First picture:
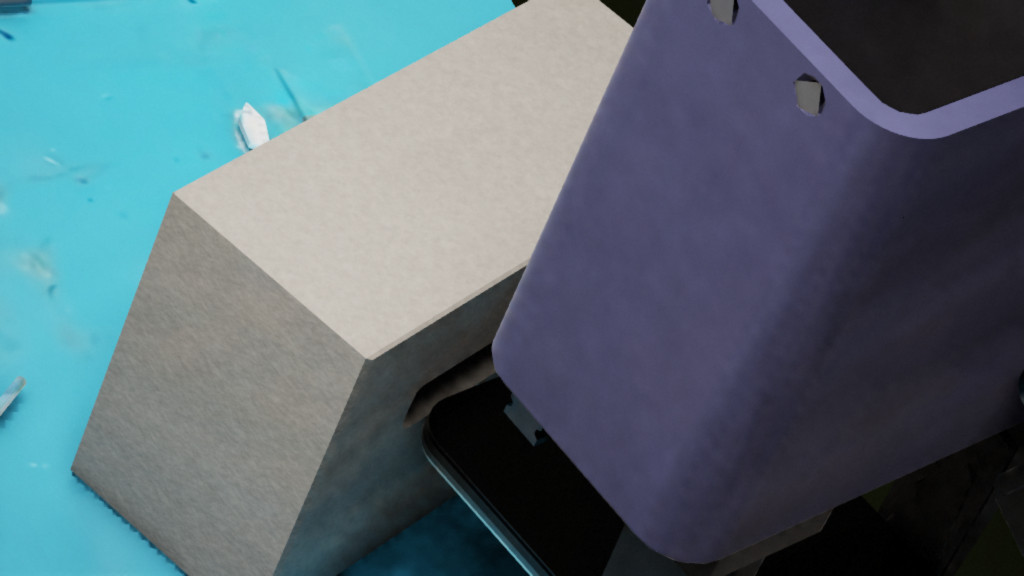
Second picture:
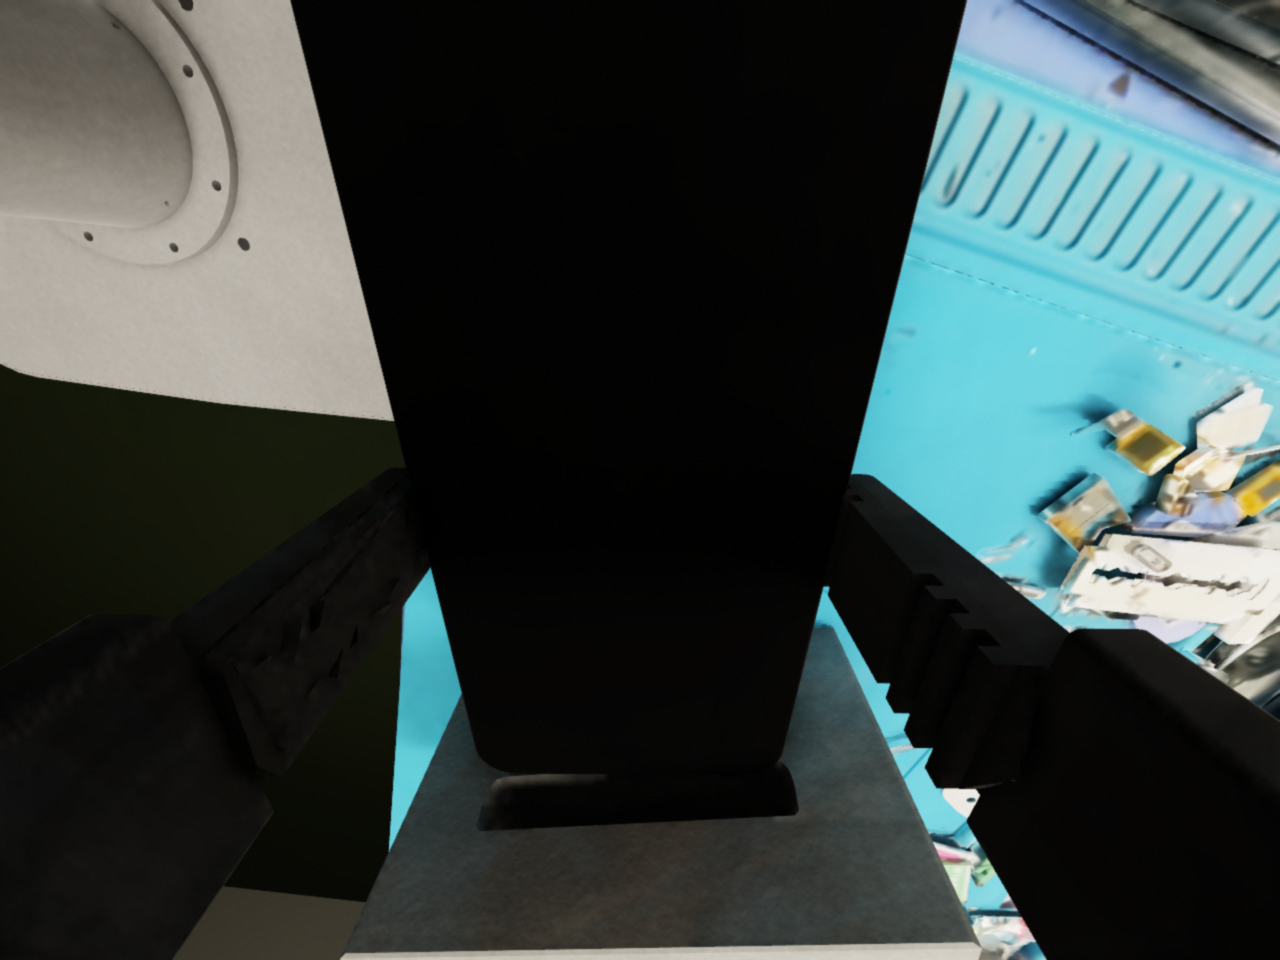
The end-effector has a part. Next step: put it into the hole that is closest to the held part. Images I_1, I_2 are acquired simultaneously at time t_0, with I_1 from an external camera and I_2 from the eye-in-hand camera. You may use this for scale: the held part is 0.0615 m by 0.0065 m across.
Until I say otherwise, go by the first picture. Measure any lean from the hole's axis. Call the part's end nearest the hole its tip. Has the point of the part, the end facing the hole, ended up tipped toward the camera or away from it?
Away from it
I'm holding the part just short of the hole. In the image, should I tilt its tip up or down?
Down
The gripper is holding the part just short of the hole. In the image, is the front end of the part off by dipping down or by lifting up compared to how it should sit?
up
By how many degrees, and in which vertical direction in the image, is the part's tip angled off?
7° up
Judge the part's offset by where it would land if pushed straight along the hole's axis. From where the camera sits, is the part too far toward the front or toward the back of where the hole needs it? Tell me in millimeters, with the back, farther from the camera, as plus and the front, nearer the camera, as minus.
+3 mm
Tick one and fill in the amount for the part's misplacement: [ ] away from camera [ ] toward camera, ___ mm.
Away from camera, 3 mm
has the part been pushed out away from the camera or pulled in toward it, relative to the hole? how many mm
pushed out away from the camera, 3 mm
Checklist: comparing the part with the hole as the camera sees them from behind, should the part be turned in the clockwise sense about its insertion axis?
Yes
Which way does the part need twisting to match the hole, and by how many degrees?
Clockwise, 2°
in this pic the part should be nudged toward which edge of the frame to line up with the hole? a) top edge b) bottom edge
a
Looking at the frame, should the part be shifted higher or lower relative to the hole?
Higher
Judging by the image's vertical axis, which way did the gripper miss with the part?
Down
